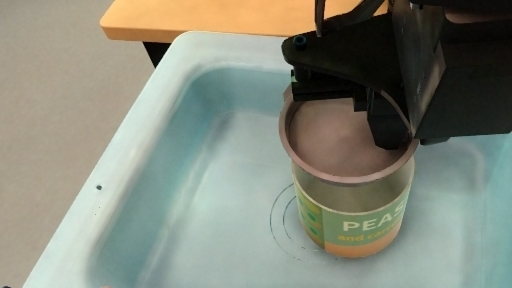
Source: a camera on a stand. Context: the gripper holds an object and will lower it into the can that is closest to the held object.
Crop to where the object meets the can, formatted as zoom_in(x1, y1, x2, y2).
zoom_in(210, 28, 470, 288)
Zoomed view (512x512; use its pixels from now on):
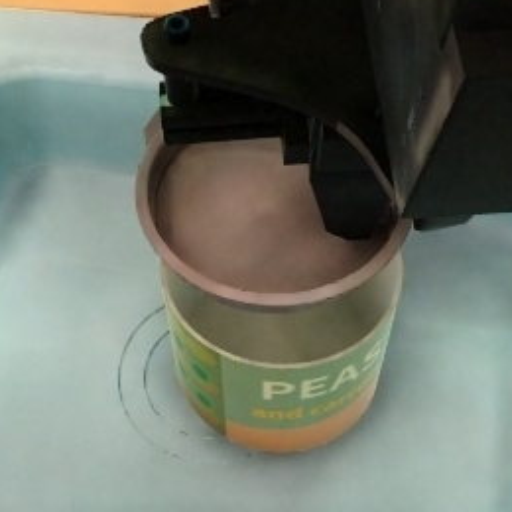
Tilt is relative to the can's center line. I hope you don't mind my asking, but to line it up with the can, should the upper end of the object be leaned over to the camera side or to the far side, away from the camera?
Far side
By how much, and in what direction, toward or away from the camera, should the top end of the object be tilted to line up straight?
3° away from the camera
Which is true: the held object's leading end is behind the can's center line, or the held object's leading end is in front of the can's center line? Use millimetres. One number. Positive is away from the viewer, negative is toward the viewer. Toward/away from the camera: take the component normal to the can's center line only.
4
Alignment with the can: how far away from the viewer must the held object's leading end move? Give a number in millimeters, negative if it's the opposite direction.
-4
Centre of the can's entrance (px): (277, 261)
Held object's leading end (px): (269, 209)
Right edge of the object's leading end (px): (393, 213)
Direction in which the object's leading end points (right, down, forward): [0.15, 0.55, 0.82]
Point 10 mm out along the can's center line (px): (278, 239)
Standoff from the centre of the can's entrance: 17 mm
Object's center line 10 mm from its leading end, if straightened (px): (269, 184)
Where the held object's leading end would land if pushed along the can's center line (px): (268, 248)
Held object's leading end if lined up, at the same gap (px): (279, 222)
